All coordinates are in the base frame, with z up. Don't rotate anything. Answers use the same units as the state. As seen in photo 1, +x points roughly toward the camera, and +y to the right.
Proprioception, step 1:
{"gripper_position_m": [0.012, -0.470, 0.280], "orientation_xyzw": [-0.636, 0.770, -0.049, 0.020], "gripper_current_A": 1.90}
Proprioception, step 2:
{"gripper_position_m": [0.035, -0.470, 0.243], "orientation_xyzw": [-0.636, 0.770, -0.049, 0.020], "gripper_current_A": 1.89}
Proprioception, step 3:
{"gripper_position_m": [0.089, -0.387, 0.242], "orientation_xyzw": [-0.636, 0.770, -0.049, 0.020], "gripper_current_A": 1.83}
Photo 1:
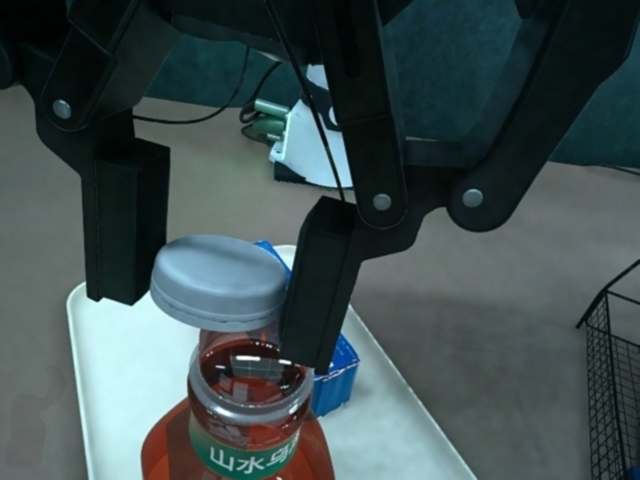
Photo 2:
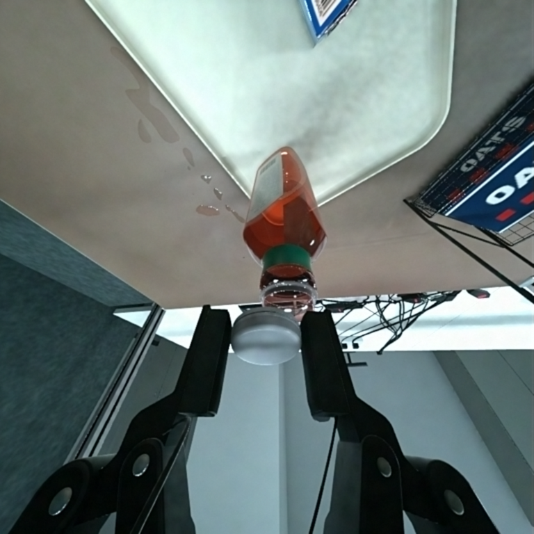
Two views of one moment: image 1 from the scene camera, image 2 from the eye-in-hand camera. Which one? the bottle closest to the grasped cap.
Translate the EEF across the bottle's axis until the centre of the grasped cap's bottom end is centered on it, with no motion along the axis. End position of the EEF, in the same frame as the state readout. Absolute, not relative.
[0.095, -0.373, 0.242]
